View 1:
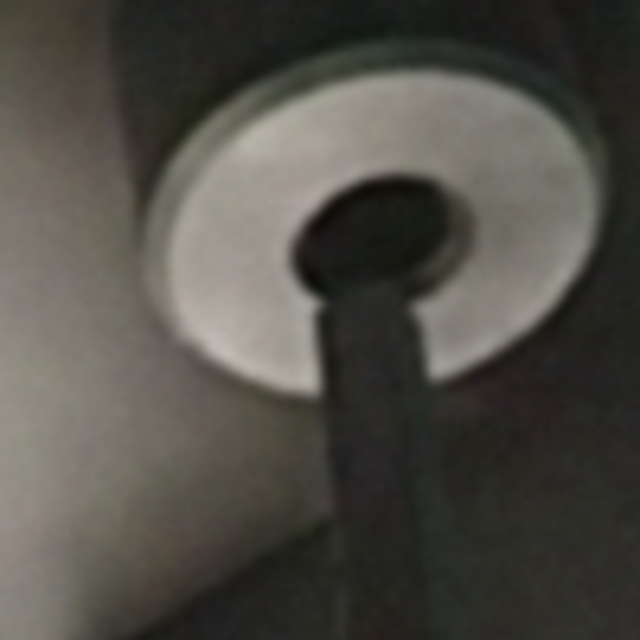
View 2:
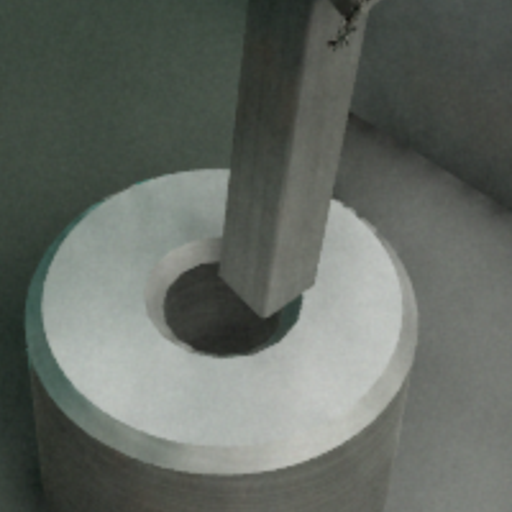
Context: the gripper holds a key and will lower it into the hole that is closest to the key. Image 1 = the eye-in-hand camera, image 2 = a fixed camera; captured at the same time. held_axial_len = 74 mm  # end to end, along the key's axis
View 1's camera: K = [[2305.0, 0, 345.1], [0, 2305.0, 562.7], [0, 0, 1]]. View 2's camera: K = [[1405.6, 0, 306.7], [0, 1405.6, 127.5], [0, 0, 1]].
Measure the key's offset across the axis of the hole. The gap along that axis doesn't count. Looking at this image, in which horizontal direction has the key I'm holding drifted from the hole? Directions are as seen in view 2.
To the right.
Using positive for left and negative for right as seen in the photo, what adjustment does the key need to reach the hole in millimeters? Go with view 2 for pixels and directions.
+4.6 mm
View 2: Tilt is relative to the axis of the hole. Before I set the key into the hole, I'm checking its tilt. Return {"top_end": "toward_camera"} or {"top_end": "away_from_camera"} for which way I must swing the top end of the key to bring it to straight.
{"top_end": "away_from_camera"}
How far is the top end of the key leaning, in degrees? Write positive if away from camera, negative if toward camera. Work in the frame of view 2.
-6°
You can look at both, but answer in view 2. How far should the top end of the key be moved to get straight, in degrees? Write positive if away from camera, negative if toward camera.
+6°
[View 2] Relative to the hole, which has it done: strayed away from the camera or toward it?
toward
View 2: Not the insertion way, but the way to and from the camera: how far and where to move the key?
1.3 mm farther from the camera
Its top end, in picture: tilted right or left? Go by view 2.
right
